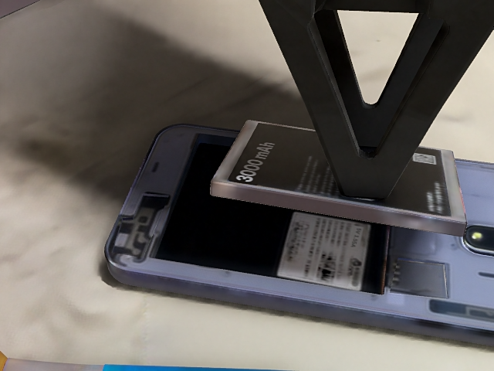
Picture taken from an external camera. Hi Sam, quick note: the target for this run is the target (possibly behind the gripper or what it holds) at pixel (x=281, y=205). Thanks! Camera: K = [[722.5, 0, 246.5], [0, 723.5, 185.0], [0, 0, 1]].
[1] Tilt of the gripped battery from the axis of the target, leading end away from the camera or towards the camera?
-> towards
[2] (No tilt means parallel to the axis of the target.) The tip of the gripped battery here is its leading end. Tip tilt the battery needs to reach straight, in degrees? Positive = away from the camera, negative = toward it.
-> +21°
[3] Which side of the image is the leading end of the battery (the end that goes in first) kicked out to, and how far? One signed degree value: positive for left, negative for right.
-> 4°
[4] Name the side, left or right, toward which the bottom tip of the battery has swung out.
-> left
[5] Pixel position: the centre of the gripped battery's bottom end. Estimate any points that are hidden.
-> [340, 177]
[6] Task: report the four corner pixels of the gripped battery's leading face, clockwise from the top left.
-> [245, 131], [450, 162], [464, 238], [208, 195]
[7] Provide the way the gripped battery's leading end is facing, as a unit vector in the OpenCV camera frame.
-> [-0.09, 0.91, 0.41]
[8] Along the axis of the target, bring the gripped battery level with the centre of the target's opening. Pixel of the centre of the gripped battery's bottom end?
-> [337, 207]
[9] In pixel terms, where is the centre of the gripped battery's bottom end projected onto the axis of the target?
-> [282, 175]
